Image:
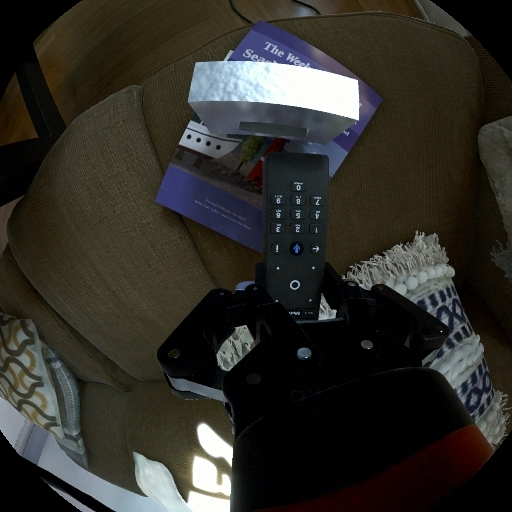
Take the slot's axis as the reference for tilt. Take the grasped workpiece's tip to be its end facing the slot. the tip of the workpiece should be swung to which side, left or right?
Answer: right
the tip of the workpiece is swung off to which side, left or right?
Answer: left
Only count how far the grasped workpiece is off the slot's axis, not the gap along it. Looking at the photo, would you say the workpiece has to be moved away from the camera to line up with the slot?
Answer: No
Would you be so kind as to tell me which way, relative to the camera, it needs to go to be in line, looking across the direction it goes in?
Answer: Toward the camera
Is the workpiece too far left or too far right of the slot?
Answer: right
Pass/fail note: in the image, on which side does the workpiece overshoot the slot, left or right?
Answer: Right
